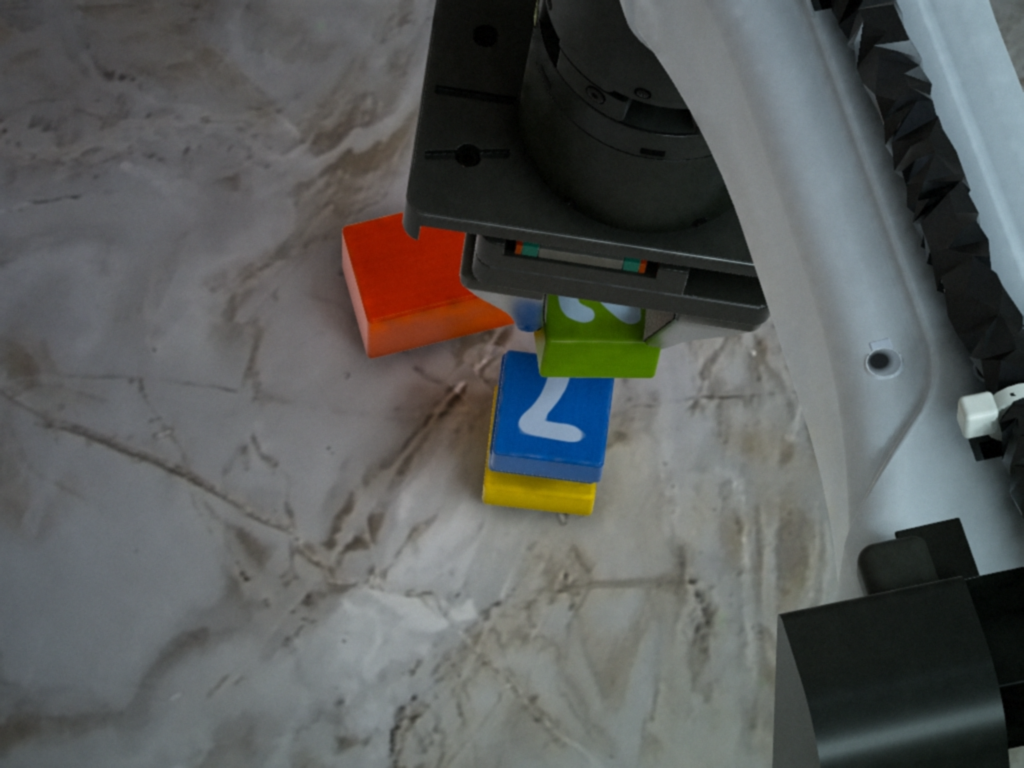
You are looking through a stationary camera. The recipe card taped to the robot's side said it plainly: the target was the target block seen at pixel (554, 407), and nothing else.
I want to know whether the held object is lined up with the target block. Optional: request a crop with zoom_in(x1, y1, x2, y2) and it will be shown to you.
zoom_in(430, 210, 750, 530)
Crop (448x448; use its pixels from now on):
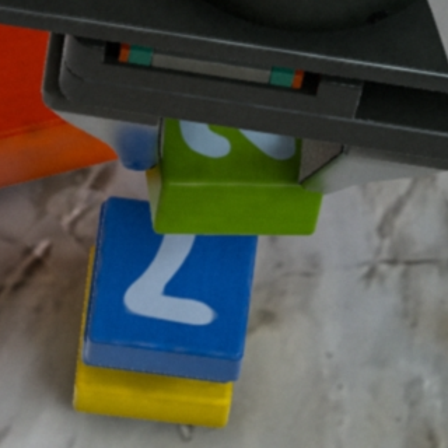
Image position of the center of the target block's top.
(174, 276)
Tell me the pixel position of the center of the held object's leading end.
(225, 177)
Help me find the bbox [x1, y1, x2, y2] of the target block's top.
[88, 193, 260, 359]
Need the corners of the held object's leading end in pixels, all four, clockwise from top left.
(136, 115), (296, 117), (315, 239), (152, 237)
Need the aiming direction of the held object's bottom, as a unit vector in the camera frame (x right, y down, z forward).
[-0.12, 0.66, 0.74]
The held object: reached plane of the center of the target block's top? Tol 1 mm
no
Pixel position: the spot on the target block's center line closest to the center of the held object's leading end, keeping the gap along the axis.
(181, 230)
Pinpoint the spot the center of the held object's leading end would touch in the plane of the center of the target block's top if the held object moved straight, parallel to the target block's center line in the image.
(217, 223)
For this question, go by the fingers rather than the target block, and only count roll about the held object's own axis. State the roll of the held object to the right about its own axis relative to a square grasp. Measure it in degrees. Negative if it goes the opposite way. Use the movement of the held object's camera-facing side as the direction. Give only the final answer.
+11
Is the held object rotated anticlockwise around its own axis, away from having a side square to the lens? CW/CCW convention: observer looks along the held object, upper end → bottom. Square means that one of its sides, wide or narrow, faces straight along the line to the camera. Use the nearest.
yes
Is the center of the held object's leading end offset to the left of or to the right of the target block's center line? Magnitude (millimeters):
right, 6.2 mm
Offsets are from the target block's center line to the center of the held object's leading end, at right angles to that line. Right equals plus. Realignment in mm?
-6.2 mm
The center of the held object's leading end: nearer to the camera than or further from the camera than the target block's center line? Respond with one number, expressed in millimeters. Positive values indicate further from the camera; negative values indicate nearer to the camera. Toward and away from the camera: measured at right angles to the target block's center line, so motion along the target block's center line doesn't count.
+11.1
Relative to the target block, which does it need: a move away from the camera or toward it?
toward
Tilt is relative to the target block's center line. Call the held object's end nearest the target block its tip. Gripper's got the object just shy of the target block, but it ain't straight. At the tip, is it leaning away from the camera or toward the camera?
Toward
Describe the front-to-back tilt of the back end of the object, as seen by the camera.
Leaning away from the camera
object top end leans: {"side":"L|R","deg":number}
{"side":"R","deg":2}
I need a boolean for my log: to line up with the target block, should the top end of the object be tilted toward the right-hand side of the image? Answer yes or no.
no
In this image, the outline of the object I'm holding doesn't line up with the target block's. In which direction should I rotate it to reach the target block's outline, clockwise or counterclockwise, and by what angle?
Clockwise, 10°.
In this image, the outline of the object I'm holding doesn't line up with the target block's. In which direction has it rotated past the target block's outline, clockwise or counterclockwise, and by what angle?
Counterclockwise, 10°.
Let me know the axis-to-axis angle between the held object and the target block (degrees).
23 degrees
